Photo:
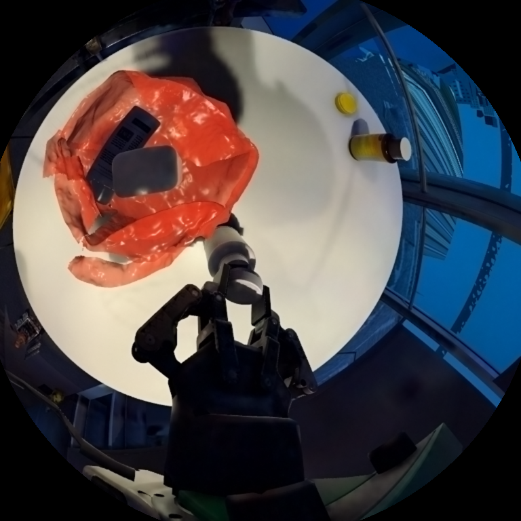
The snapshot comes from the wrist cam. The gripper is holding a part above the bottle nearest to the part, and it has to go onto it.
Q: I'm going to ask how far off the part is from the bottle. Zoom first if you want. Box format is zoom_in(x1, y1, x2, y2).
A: zoom_in(190, 230, 290, 330)
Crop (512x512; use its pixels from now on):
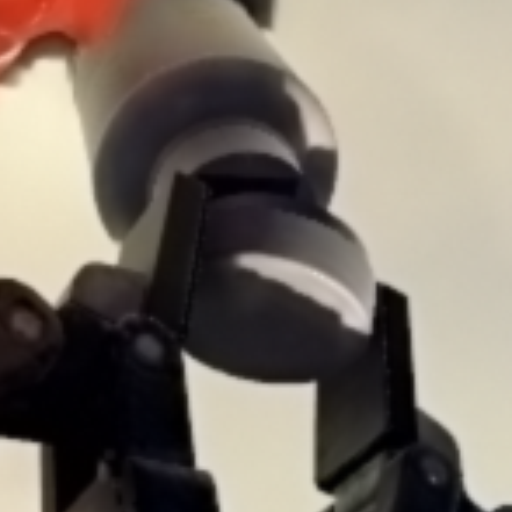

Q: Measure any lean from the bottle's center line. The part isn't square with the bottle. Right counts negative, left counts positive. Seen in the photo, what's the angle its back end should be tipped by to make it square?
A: -29.6°

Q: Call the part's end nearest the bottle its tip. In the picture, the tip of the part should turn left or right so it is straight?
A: left

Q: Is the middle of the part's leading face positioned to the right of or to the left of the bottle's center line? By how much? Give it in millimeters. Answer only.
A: right, 2.6 mm

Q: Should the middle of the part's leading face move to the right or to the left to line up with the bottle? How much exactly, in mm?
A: left, 2.6 mm

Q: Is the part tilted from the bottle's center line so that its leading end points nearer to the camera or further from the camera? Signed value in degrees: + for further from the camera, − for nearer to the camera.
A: -10.4

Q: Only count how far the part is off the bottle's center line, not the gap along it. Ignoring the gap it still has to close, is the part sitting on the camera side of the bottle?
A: No

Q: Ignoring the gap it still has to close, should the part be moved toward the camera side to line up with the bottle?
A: Yes
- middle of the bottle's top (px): (241, 223)
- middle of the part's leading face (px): (273, 259)
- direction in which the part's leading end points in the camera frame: [0.10, -0.69, 0.71]
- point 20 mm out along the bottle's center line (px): (266, 274)
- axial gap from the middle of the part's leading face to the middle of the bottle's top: 14.8 mm
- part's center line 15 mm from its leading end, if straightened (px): (295, 301)
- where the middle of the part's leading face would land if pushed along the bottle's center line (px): (255, 222)
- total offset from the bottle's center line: 2.9 mm
